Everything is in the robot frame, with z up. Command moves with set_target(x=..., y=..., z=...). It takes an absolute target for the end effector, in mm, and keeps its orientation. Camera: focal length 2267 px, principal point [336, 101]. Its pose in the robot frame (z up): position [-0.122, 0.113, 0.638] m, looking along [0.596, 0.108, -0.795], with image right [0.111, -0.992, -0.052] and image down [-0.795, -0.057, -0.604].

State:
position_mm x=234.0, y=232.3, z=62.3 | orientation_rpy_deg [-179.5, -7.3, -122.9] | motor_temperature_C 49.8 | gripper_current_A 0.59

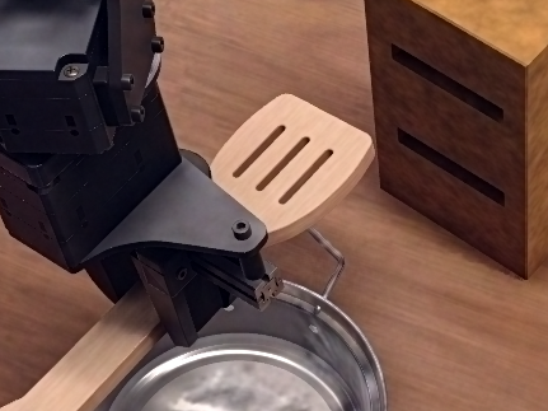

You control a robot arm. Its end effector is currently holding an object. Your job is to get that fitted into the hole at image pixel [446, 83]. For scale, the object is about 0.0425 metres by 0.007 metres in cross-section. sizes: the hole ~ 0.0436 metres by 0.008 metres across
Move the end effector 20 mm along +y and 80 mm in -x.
set_target(x=154.0, y=252.3, z=62.3)
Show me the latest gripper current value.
0.59 A
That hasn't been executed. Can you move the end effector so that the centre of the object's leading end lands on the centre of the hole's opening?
set_target(x=239.7, y=196.7, z=77.0)
